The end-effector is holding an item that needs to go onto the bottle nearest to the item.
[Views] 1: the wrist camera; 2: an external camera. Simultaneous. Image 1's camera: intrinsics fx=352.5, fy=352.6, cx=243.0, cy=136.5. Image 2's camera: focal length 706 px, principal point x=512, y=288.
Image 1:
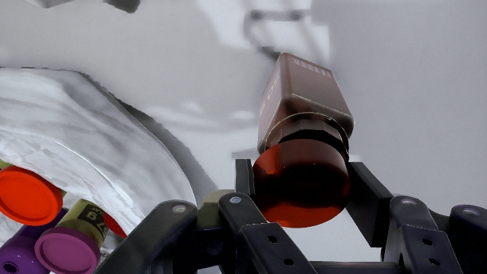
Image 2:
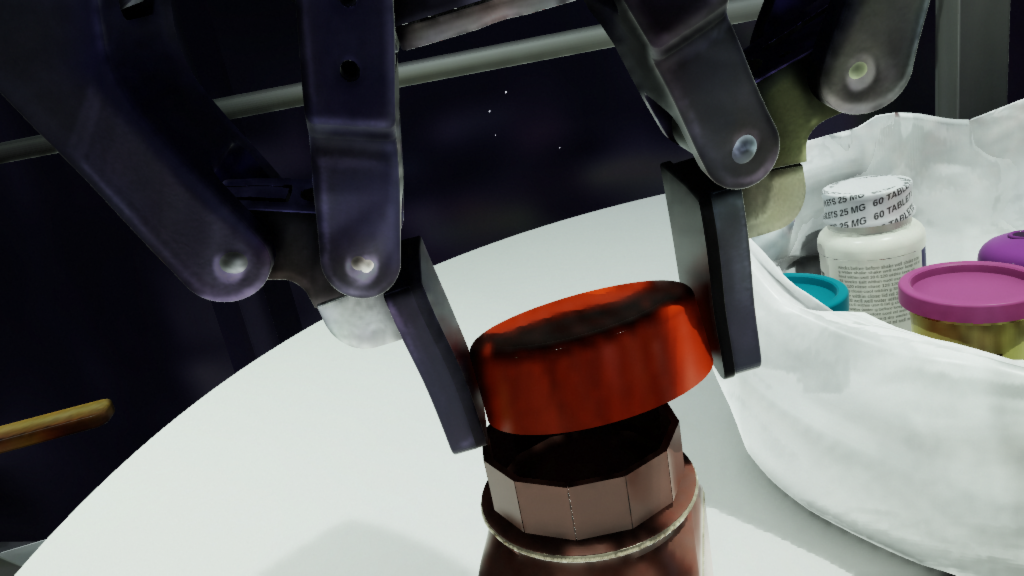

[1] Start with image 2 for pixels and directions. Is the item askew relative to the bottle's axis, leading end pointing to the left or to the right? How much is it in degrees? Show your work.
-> Leading end at x=597, y=385
10 mm back along its center line: x=584, y=336
If it were straight, that would be at x=590, y=337
The difference has a component of 5.6 px to the left
At about 5.34 px/mm, that's 5.6 / 5.34 = 1.0 mm
Its rear end leans asin(1.0 / 10) = 6° that way, so its leading end points to the right
Answer: 6 degrees right

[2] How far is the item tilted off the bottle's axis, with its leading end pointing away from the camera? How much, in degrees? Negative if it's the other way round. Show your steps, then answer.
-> If it were straight, the item would be seen about 63° from end-on
It's seen about 72° from end-on
Its rear end leans 72 - 63 = 9° further from the camera, so its leading end points nearer to the camera
Answer: -9

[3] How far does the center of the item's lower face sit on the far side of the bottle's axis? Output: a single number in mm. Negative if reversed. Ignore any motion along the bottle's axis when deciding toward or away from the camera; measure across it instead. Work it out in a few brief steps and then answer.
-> Image 2: leading end at x=597, y=385, bottle at x=577, y=426
Image 1: leading end at x=297, y=175, bottle at x=308, y=164
Let g be the gap along the axis, d the offset away from image 2's camera, and s the offset to the right in image 2
s ≈ 5.2 mm
In image 2 it looks 7.0 mm out along the axis: 0.87 g + 0.49 d - 0.01 s = 7.0
In image 1 it looks 4.3 mm out along the axis: 0.55 g + 0.78 d - 0.29 s = 4.3
Solving: g = 6.5 mm, d = 2.9 mm
Answer: 2.9
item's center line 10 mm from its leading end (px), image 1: x=300, y=191
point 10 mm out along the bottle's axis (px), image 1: x=310, y=176
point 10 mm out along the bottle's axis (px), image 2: x=568, y=379
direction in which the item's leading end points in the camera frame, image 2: [0.28, 0.95, 0.15]
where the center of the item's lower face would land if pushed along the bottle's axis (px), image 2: x=602, y=415
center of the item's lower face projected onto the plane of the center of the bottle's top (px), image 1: x=296, y=167

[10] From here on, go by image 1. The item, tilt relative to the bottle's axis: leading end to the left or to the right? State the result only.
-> left

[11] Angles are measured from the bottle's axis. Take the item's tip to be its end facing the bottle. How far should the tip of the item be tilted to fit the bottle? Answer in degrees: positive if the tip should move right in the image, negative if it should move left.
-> +3°

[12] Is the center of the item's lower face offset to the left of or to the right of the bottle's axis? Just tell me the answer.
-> left

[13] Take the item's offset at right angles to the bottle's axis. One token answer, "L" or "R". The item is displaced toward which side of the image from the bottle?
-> L
